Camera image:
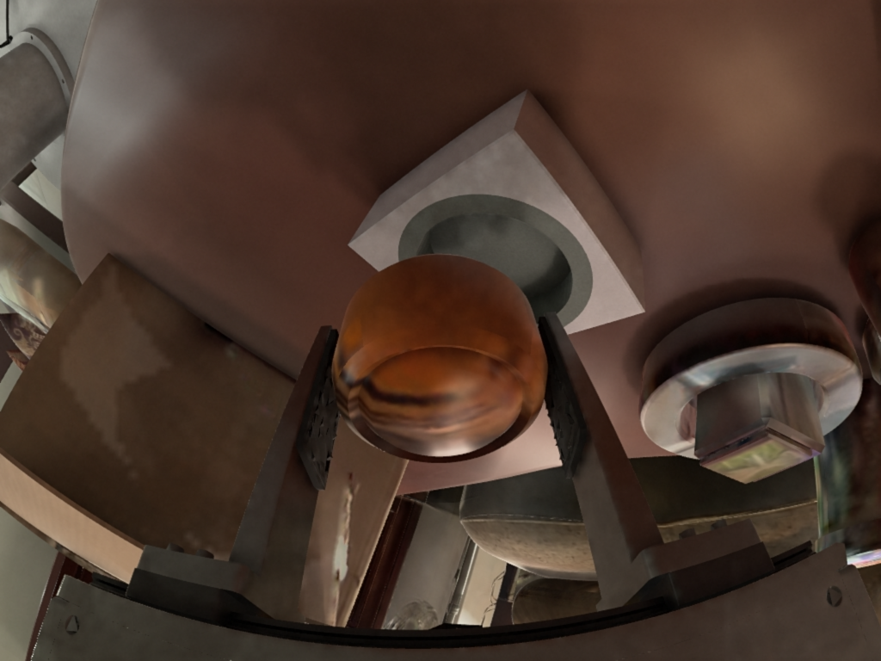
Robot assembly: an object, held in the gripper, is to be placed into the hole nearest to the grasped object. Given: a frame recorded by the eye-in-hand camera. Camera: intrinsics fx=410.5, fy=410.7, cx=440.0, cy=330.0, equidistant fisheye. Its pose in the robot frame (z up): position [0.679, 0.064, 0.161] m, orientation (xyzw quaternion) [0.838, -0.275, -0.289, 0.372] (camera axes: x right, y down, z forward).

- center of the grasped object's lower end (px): [438, 329]
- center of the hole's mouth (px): [492, 277]
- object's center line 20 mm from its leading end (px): [439, 369]
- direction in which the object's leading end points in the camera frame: [-0.02, -0.64, 0.77]
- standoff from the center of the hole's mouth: 38.1 mm
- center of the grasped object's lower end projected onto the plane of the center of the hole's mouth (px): [464, 258]
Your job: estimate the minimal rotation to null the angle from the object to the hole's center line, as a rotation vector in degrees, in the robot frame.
[-1, -23, 0]
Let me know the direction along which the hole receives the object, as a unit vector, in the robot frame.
[0.00, 0.00, -1.00]
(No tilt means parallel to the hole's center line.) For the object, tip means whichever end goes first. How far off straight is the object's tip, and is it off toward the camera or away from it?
18°, away from the camera
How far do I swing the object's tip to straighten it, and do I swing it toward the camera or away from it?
18°, toward the camera
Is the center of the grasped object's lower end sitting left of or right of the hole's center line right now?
left
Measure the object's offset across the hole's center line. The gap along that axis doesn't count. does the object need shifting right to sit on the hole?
yes
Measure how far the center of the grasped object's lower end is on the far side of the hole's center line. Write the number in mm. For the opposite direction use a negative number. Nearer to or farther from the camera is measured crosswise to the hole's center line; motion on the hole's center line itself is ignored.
-5.9
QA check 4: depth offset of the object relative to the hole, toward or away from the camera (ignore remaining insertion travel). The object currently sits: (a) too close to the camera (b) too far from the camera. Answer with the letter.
a
